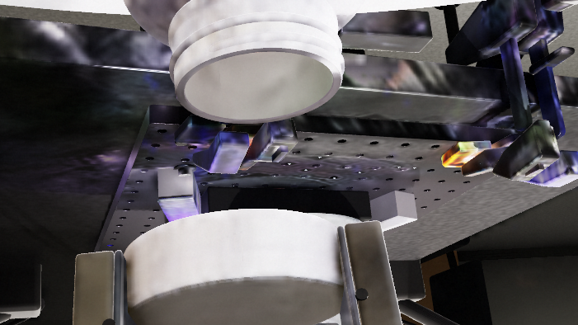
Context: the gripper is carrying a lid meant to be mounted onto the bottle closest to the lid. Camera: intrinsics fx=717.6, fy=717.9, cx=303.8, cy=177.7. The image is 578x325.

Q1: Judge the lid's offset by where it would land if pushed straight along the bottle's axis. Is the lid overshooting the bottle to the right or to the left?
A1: left
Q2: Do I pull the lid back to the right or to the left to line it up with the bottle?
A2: right
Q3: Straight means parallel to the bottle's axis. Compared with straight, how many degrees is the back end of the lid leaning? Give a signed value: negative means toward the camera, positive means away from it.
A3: -6.5°
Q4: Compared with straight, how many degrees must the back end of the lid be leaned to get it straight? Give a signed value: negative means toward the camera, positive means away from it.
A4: +6.5°
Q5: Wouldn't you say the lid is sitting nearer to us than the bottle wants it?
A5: Yes
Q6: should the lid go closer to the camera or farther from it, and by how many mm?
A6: farther from the camera, 8.1 mm
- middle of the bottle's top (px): (259, 89)
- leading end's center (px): (236, 253)
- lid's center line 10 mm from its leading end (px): (240, 306)
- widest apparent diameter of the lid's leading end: 223 px
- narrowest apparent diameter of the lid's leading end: 78 px
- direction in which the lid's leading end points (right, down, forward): [-0.12, -0.89, 0.43]
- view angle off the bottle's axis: 63.5°
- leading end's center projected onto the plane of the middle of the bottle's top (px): (221, 74)
